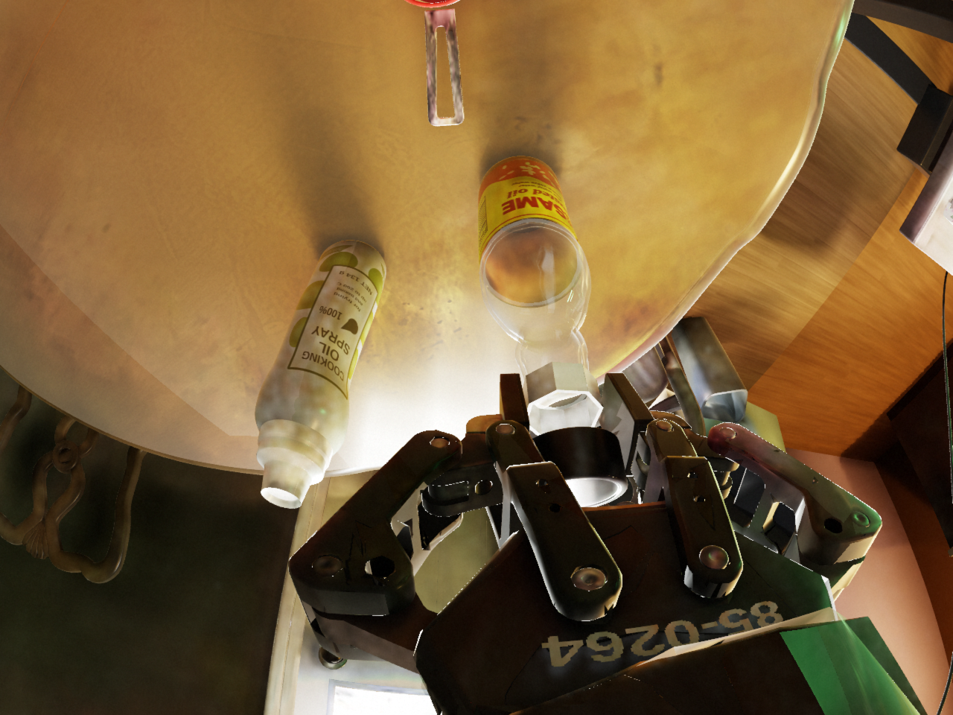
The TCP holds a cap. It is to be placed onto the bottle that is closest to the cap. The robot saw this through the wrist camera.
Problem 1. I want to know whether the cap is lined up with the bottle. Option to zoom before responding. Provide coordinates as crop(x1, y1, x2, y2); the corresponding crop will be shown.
crop(420, 310, 640, 530)
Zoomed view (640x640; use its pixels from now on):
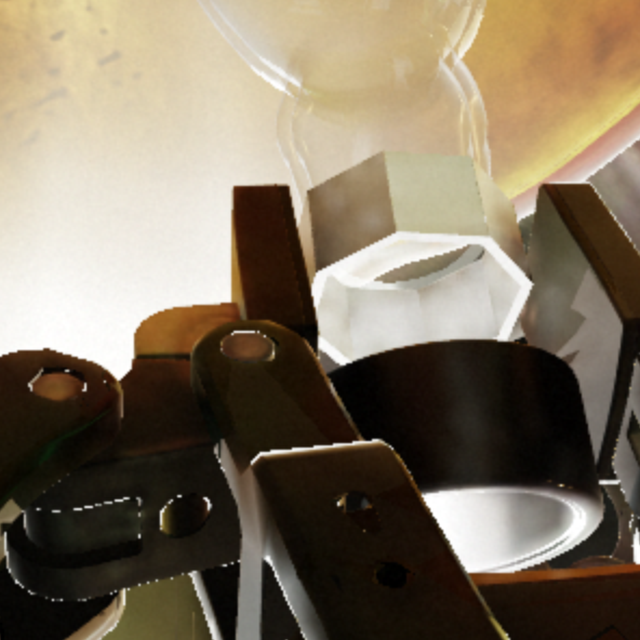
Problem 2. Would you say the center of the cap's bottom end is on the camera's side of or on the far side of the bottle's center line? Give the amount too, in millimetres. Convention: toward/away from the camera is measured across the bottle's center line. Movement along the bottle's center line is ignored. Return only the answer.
camera's side, 3.5 mm
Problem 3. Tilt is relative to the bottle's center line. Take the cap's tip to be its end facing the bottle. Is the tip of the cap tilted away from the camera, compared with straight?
No
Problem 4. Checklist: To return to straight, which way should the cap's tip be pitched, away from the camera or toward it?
The tip should be pitched 9° away from the camera.
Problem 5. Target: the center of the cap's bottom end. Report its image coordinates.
(431, 405)
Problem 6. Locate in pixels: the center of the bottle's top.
(416, 307)
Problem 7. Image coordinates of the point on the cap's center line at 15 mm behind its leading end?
(446, 525)
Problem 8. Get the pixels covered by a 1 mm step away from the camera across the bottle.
4.8
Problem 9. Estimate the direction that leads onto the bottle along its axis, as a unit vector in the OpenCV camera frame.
[0.00, -0.70, 0.72]
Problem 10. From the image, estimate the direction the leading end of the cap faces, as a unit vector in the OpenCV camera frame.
[-0.02, -0.80, 0.59]
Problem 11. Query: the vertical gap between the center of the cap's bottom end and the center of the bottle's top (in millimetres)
17.4 mm
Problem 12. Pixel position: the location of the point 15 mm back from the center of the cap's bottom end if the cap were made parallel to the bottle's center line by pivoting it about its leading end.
(448, 516)
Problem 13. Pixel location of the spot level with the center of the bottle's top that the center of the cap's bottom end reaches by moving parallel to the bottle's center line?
(413, 290)
